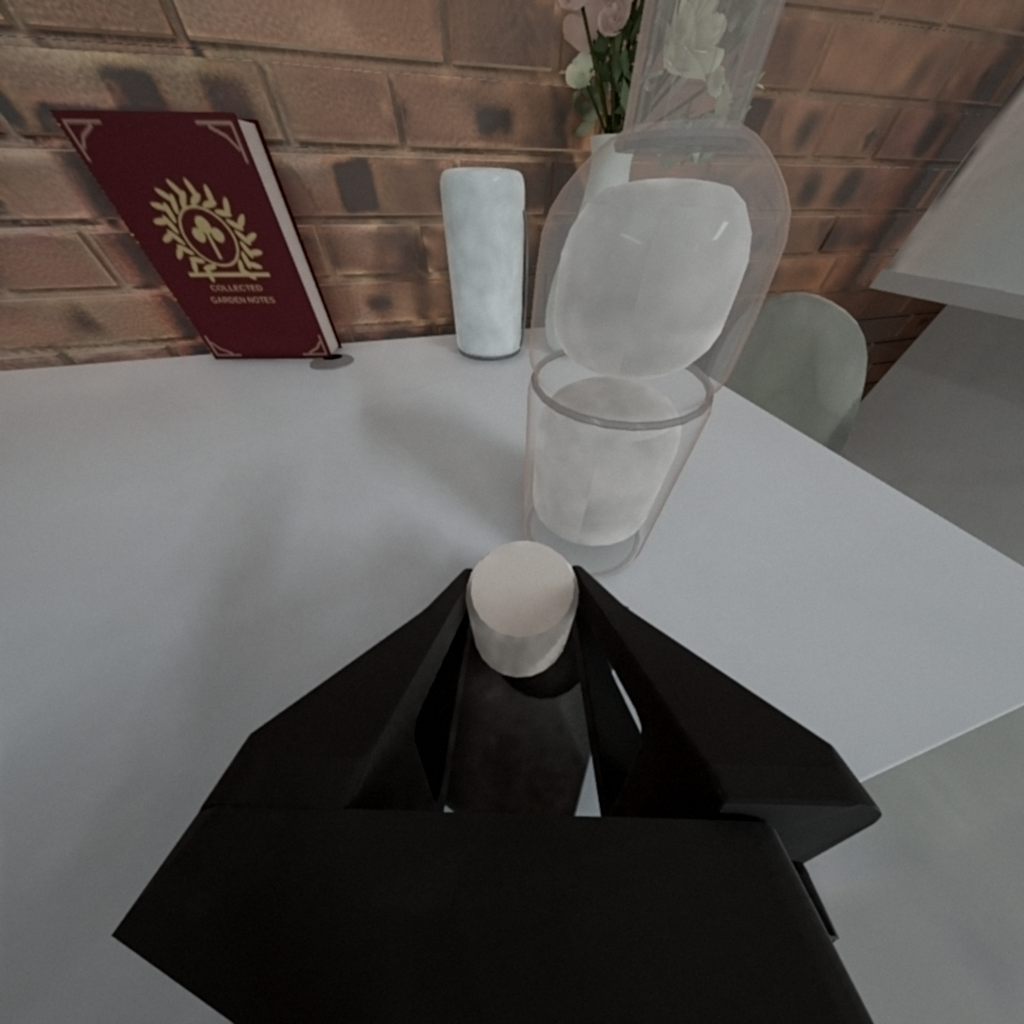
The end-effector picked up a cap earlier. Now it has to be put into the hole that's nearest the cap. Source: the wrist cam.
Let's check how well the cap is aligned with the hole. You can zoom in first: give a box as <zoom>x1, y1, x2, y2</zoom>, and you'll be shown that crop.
<zoom>390, 470, 640, 720</zoom>
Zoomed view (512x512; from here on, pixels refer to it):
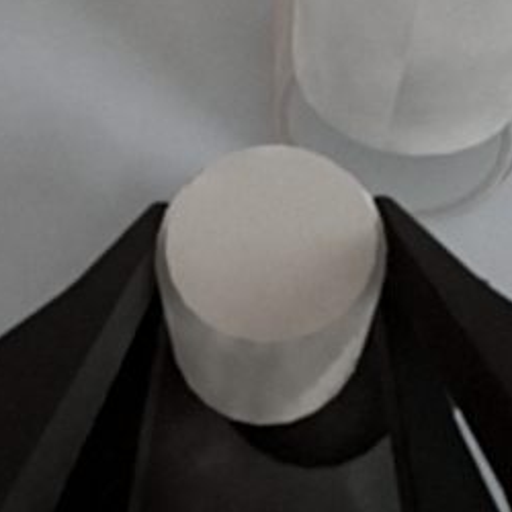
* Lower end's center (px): (268, 313)
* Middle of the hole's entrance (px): (311, 346)
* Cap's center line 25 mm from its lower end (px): (270, 247)
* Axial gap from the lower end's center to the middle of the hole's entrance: 14 mm
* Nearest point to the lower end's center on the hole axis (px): (317, 317)
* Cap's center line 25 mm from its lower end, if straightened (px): (272, 247)
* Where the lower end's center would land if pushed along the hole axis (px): (266, 342)
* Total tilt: 1°
